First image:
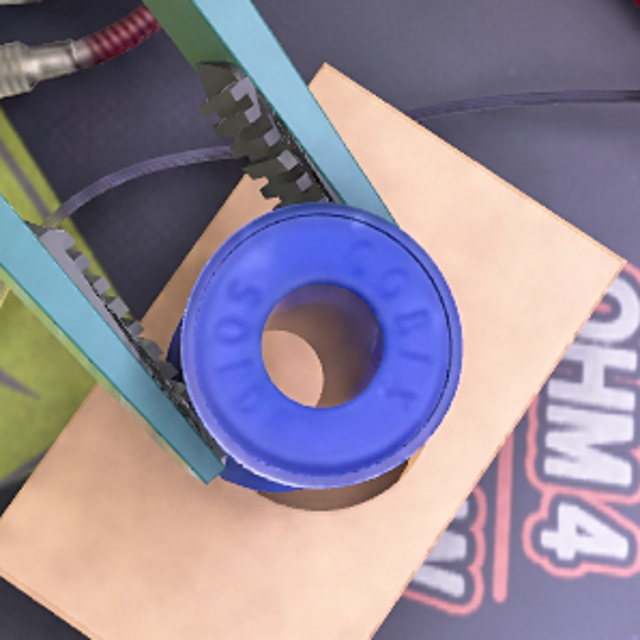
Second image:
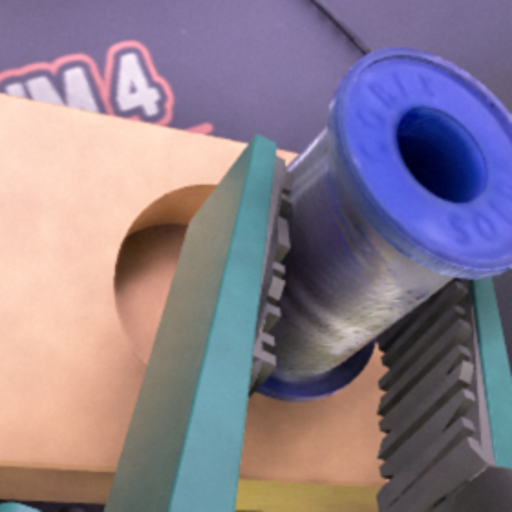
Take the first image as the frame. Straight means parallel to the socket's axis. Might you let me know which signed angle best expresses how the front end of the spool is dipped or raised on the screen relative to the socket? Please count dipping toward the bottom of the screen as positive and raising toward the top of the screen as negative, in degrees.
-8°
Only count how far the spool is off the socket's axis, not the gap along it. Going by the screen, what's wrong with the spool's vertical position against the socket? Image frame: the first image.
It's low
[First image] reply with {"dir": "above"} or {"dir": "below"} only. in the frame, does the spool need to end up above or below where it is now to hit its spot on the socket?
{"dir": "above"}
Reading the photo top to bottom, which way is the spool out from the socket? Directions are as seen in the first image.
Toward the bottom
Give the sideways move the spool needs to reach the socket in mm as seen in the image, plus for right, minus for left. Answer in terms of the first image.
+9.1 mm
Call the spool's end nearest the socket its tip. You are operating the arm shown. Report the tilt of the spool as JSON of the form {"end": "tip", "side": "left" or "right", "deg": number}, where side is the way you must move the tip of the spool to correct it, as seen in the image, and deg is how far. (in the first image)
{"end": "tip", "side": "right", "deg": 4}
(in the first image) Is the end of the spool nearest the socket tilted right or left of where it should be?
left
